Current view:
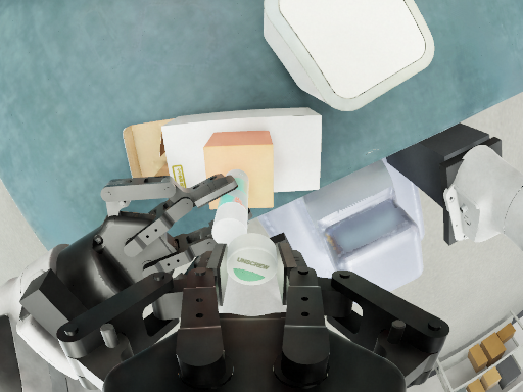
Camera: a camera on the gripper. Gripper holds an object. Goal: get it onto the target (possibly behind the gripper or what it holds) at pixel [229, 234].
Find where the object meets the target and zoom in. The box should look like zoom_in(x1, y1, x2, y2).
zoom_in(200, 180, 320, 300)
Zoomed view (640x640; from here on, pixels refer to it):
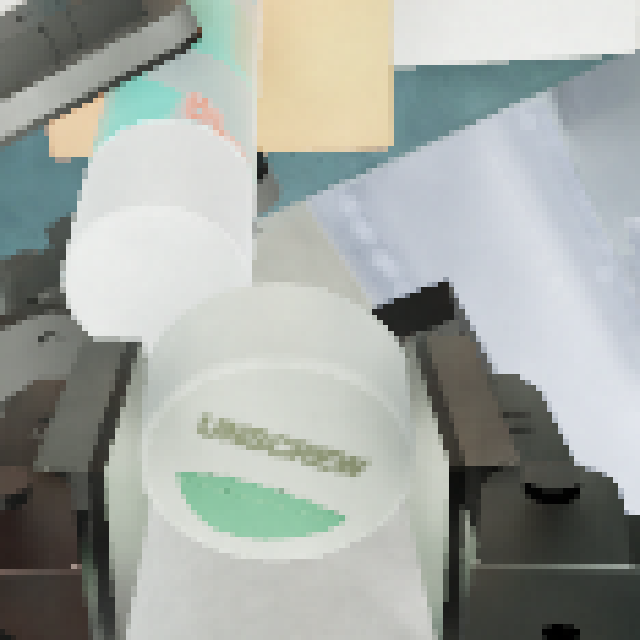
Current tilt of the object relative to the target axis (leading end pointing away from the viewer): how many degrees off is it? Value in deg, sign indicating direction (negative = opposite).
-1
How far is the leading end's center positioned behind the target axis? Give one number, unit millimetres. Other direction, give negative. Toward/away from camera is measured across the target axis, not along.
0.9
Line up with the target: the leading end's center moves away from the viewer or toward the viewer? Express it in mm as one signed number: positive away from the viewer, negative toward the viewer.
-0.9
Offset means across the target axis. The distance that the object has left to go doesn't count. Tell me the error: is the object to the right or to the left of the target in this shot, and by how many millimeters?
To the right, 15.7 millimeters
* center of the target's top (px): (156, 289)
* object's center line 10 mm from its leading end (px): (277, 445)
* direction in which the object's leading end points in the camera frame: [-0.04, -0.45, 0.89]
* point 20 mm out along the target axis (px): (142, 385)
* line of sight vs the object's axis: 39°
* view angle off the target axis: 35°
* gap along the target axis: 17.9 mm
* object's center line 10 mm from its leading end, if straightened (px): (276, 445)
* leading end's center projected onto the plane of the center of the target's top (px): (277, 304)
